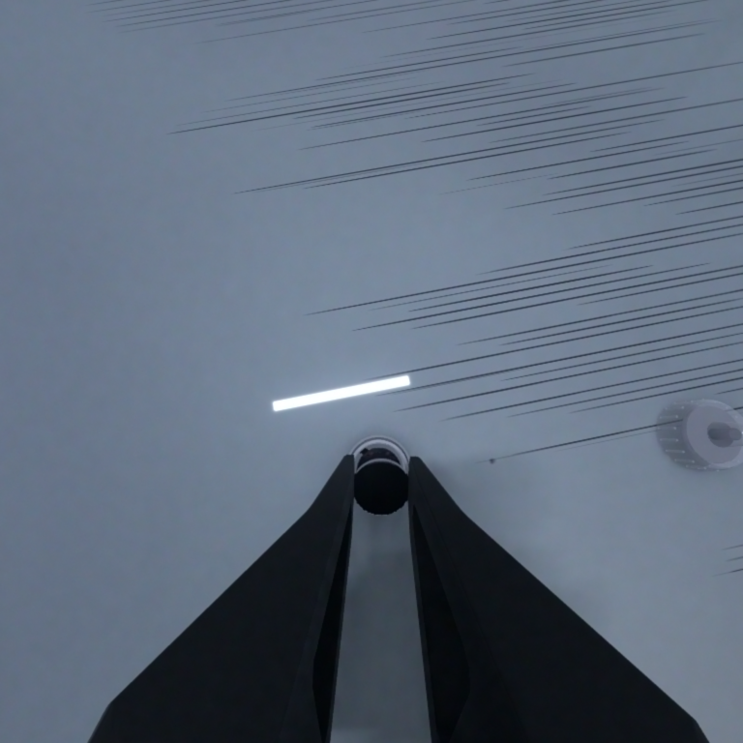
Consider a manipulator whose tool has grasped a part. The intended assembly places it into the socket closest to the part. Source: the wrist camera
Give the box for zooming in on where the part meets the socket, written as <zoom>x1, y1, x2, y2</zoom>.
<zoom>330, 420, 450, 540</zoom>
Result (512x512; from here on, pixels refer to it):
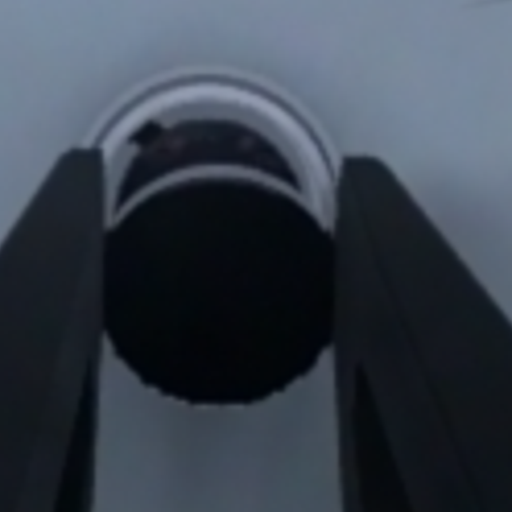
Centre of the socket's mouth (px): (208, 215)
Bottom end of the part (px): (217, 275)
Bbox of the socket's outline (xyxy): [96, 102, 319, 334]
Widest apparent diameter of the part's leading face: 245 px
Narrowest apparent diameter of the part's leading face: 226 px
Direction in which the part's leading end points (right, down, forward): [0.01, -0.16, 0.99]
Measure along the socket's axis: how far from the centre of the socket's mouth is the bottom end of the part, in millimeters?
Can't tell exactly when looking along the axis: probably 13 to 28 mm. A side view would settle it.
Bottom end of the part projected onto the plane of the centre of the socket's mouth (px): (211, 235)
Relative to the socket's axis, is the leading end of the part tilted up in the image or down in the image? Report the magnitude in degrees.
Unclear from this view: somewhere between 45 deg up and 16 deg up. I'd look again from closer, or from another side.
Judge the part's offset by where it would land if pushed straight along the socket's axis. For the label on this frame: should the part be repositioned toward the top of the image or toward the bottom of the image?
Top
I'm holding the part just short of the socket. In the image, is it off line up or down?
down
